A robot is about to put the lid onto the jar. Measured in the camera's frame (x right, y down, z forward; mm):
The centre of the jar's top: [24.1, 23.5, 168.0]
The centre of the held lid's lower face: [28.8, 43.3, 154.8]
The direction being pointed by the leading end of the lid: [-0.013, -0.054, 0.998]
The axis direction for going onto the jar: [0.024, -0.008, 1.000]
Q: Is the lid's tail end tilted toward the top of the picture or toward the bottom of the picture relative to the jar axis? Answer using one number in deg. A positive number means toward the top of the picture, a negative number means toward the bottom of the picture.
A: -3
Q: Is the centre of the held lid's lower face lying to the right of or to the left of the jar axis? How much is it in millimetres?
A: right, 5 mm
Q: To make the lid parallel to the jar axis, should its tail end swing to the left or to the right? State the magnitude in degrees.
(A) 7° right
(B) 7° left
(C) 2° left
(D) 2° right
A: C
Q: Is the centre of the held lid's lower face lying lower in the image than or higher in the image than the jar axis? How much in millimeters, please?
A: lower, 20 mm
